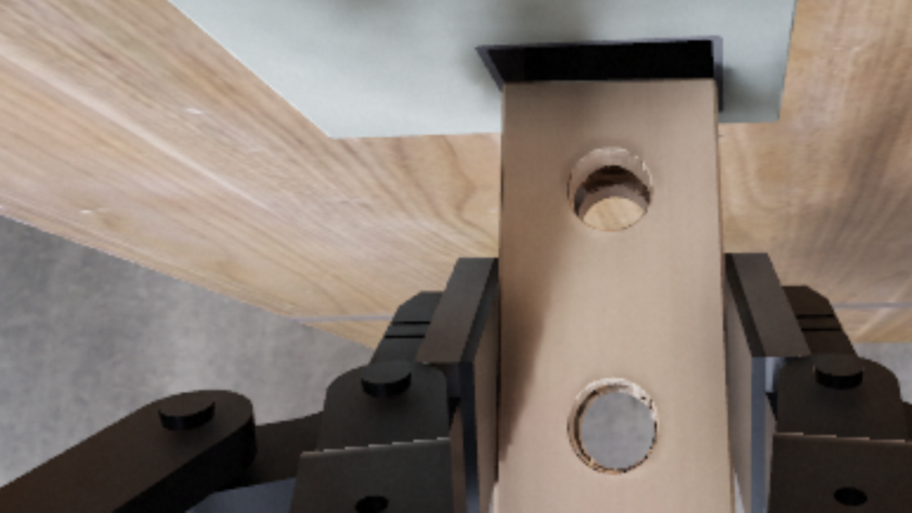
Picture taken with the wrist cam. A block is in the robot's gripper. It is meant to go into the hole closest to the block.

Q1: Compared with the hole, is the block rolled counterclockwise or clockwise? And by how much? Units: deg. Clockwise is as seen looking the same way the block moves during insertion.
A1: clockwise, 3.9°
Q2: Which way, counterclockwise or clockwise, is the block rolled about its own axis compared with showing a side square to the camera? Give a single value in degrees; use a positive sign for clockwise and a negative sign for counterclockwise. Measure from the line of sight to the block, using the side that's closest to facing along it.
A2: -1.4
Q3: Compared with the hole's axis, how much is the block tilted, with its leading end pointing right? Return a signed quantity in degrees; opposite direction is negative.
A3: -0.2
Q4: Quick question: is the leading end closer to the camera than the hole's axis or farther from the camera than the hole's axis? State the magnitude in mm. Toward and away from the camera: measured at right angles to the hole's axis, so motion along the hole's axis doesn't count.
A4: farther, 6.5 mm
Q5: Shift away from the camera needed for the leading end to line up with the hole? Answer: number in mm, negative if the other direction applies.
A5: -6.5
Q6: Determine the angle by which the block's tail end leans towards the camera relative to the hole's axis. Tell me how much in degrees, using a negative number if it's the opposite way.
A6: -0.8
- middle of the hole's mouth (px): (609, 82)
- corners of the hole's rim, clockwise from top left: (485, 49), (712, 39), (714, 110), (524, 117)
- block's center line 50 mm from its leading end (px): (616, 459)
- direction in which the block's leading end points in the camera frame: [-0.01, -0.95, 0.32]
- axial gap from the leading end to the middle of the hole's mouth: 2.2 mm
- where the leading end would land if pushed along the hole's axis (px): (611, 96)
